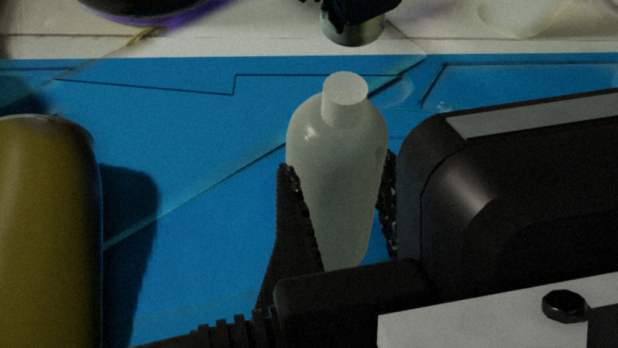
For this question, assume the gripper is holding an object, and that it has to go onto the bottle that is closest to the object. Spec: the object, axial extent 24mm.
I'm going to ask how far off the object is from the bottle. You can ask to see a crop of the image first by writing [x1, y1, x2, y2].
[290, 0, 440, 150]
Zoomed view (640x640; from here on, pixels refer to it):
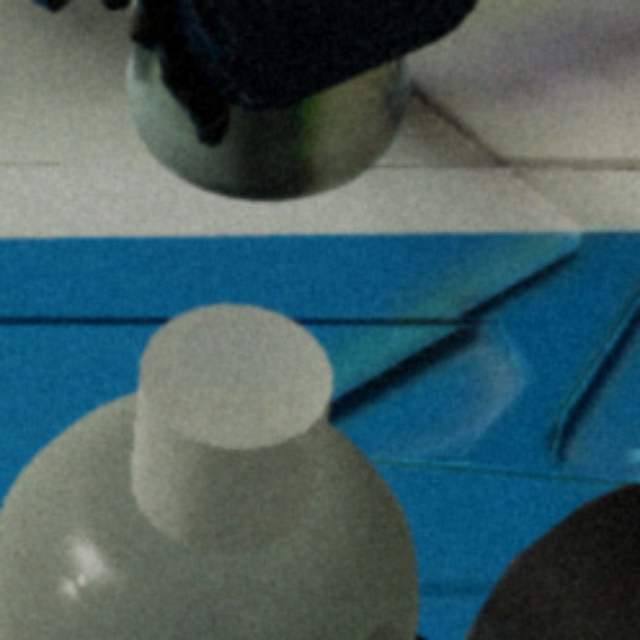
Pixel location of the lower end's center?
(267, 98)
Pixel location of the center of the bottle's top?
(236, 375)
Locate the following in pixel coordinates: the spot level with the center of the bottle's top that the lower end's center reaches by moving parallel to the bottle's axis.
(244, 298)
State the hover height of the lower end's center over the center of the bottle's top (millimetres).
15.2 mm
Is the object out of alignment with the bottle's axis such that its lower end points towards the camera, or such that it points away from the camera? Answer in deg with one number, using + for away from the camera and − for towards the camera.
3
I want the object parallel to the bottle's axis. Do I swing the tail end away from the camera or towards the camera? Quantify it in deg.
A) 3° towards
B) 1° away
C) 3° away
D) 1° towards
C
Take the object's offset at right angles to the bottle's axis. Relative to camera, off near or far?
Far
